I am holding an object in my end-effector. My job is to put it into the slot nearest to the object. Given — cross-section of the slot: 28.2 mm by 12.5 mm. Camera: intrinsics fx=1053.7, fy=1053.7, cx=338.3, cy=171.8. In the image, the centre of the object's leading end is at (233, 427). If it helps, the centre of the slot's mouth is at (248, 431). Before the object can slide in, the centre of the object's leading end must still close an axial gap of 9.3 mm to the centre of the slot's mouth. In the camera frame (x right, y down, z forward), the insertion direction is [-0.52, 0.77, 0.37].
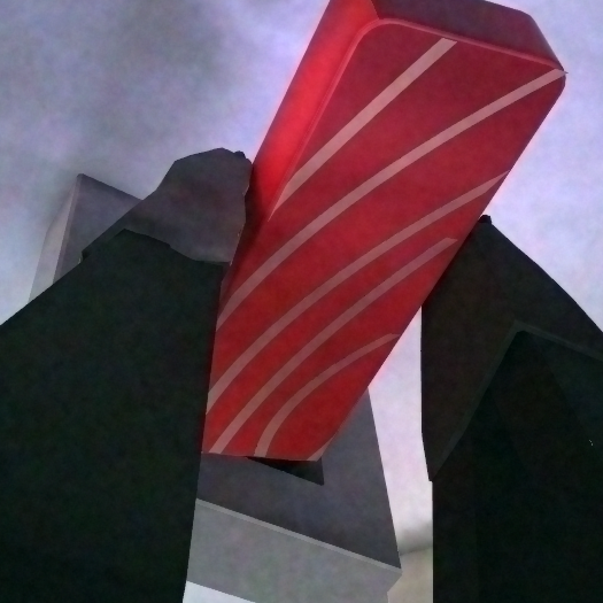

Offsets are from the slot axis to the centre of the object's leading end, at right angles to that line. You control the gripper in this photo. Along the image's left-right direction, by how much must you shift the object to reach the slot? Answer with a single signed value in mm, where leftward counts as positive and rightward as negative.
-2.3 mm

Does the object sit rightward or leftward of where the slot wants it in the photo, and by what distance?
Leftward, 2.3 mm

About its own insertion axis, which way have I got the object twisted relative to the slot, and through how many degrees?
Counterclockwise, through 10.5 degrees.

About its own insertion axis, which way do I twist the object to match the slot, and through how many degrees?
Clockwise, through 10.5 degrees.

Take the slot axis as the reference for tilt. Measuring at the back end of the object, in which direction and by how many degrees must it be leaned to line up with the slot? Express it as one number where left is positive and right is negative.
-3.8°

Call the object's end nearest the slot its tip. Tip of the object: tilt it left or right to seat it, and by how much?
Left by 3.8°

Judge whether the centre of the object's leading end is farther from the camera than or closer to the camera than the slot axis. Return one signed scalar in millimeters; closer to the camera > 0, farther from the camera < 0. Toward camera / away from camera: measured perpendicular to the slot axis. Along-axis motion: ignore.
14.2

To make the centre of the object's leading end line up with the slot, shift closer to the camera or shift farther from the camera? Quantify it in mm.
Farther, 14.2 mm

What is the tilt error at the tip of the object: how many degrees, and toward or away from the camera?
11.9° away from the camera

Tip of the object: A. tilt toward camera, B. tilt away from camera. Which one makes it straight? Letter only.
A

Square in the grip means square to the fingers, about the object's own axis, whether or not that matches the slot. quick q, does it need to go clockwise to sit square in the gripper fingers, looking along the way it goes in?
yes

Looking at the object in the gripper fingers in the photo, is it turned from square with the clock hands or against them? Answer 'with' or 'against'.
against

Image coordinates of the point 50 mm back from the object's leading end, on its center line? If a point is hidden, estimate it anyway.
(372, 181)

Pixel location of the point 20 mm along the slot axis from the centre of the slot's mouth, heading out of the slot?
(309, 345)

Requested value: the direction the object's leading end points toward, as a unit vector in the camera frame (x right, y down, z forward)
[-0.40, 0.73, 0.55]

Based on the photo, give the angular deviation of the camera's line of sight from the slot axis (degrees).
53.9°

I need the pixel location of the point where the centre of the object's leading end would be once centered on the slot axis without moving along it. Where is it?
(276, 392)

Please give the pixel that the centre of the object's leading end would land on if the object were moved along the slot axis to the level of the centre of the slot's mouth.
(203, 468)
